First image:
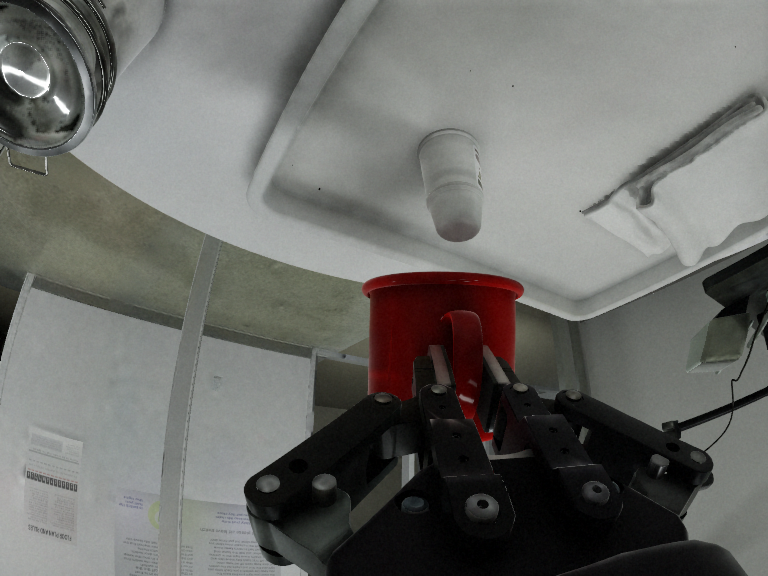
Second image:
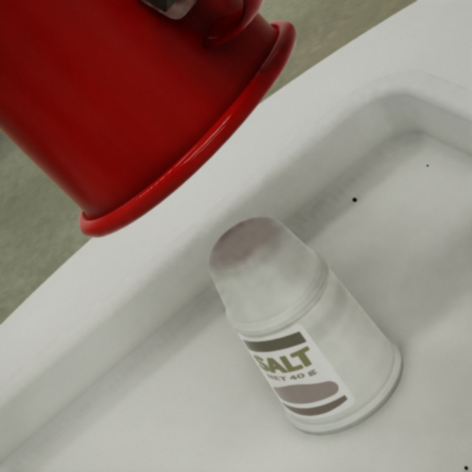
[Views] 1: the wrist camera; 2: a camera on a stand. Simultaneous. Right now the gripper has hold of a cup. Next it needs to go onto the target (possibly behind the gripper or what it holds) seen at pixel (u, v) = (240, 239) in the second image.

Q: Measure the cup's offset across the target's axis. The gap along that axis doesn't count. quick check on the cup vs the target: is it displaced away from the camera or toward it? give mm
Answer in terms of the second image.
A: away from the camera, 10 mm

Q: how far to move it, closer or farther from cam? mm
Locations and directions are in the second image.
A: closer, 10 mm

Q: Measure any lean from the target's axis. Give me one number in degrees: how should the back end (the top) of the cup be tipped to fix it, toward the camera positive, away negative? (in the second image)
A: +13°

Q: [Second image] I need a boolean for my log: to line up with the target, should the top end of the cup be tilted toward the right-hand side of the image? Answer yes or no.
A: yes

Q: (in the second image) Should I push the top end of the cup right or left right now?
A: Right

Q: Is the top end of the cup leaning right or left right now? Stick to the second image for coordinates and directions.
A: Left

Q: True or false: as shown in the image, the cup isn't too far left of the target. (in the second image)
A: True

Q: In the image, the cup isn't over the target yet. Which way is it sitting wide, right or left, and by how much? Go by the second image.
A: Right, 7 mm

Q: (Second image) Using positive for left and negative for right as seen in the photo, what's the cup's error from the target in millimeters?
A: -7 mm
